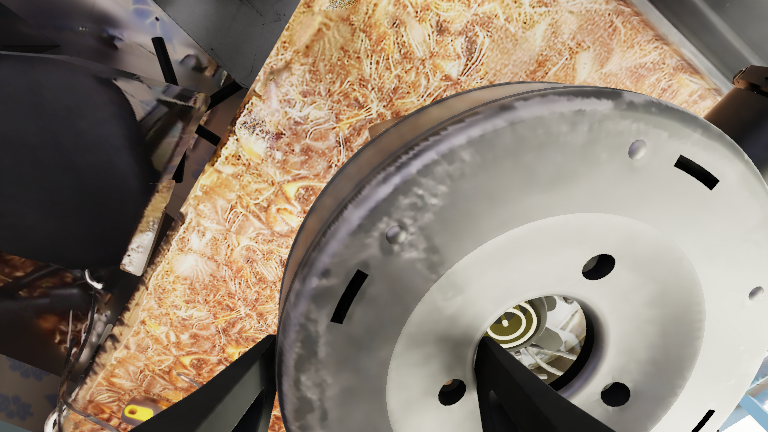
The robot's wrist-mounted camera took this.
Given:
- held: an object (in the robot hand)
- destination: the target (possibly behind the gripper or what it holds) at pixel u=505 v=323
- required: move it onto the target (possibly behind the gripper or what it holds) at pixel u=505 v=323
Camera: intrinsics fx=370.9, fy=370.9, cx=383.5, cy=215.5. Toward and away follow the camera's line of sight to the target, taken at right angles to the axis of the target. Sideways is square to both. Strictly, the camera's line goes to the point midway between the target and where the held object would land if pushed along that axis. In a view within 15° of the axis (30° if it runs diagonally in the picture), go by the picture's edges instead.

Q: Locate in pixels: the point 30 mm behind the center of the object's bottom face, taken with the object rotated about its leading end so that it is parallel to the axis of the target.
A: (533, 383)
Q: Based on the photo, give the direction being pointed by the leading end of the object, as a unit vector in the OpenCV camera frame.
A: [-0.15, -0.32, 0.94]
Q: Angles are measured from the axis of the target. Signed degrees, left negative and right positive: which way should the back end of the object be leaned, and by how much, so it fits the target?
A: -11°
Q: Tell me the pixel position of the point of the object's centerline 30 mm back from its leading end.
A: (552, 373)
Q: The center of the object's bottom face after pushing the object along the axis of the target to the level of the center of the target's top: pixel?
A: (491, 284)
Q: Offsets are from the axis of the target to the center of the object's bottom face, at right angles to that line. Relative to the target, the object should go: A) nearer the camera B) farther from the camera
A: B
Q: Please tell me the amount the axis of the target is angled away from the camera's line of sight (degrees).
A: 44 deg
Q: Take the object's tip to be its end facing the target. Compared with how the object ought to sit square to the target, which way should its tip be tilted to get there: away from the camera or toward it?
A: Toward it
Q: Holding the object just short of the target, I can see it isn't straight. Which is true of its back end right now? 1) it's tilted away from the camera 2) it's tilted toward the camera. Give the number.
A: 2
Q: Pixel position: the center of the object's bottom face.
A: (503, 312)
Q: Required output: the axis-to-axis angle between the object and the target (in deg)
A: 11 deg
